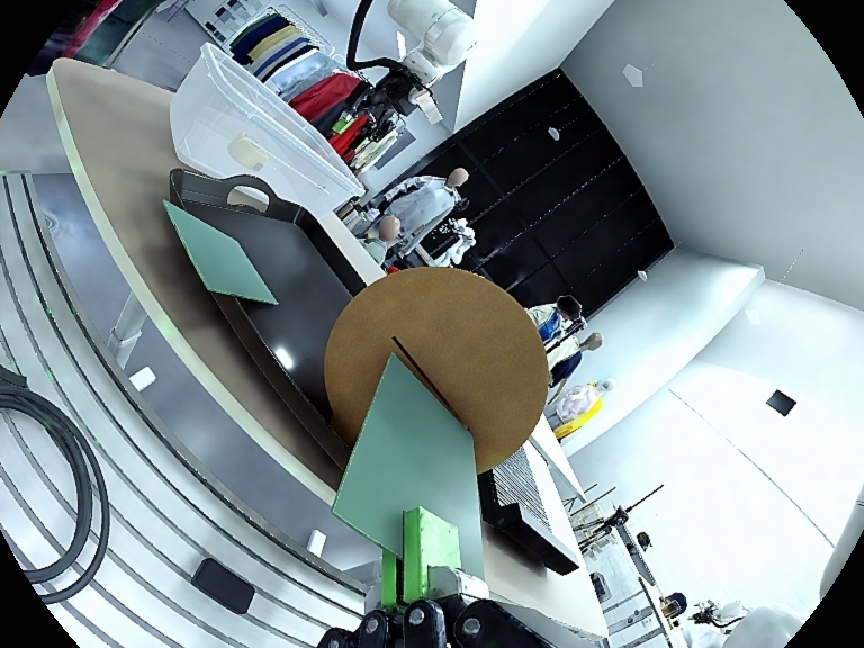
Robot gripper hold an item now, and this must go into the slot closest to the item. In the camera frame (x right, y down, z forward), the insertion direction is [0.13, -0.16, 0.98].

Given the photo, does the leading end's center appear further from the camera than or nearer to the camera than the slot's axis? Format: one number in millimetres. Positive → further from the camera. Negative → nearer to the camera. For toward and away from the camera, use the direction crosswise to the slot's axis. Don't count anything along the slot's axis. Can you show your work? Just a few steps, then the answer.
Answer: Leading end at [434, 398], slot at [431, 385]
Gap along the axis ≈ 8.0 mm
Pushed straight in, it lands at [435, 393]
Its miss has a component of 6.5 px further from the camera
Scale that way ≈ 1.41 px/mm
Offset = 6.5 / 1.41 = 4.6 mm
=> 4.6

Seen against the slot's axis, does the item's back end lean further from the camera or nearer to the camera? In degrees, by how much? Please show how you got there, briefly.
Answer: If it were straight, the item would be seen about 23° from end-on
It's seen about 31° from end-on
Its back end leans 31 - 23 = 8° further from the camera, so its leading end points nearer to the camera
=> Further, 8 degrees

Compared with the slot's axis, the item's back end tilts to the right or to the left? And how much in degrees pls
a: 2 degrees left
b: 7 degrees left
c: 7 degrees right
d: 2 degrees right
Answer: c

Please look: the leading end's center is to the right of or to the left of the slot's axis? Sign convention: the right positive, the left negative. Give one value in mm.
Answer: 4.0

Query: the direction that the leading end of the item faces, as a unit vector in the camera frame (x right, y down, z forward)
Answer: [0.04, -0.32, 0.95]

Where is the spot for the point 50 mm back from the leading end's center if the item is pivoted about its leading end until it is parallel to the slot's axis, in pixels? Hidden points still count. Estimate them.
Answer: [421, 434]

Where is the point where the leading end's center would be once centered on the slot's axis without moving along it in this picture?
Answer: [430, 389]
